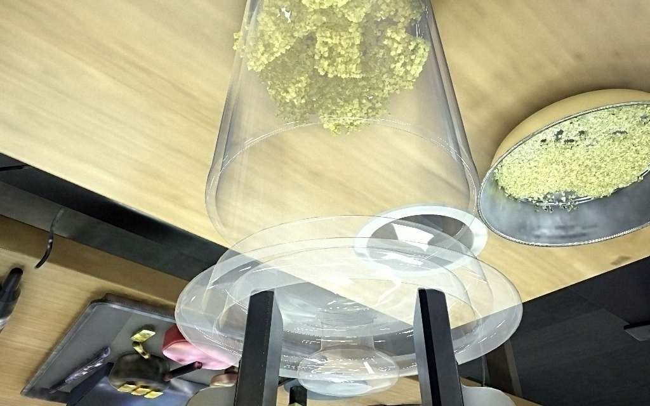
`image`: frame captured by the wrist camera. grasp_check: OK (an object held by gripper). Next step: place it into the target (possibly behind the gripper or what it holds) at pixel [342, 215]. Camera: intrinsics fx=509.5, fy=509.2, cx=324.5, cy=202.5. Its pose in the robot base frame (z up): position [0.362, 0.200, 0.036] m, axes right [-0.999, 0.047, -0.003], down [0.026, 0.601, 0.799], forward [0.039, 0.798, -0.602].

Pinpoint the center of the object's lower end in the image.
(345, 282)

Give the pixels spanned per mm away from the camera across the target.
1.8

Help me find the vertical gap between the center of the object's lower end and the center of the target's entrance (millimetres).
24.7 mm

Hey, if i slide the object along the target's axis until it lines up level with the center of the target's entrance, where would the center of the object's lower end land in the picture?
(344, 213)

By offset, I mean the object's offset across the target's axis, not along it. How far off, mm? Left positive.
-0.7 mm

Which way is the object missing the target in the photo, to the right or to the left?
It's missing it to the right.

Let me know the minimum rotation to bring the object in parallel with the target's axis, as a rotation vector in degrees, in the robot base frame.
[3, 0, 0]

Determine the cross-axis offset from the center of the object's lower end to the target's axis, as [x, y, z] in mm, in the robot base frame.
[0.7, 1.1, 0.0]

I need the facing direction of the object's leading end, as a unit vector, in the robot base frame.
[0.00, -0.05, -1.00]

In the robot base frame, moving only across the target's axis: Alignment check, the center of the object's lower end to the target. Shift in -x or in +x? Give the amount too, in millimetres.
+x, 0.7 mm

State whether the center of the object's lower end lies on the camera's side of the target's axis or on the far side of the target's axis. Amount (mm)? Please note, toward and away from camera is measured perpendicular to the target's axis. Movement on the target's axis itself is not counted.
Camera's side, 1.1 mm

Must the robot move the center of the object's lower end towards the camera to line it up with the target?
No

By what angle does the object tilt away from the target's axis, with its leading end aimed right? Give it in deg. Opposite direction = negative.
0

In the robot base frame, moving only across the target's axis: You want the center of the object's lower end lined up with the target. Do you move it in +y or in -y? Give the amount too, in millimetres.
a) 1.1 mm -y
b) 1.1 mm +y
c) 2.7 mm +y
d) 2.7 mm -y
b

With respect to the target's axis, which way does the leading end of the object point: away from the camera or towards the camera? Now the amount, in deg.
Towards, 3 degrees
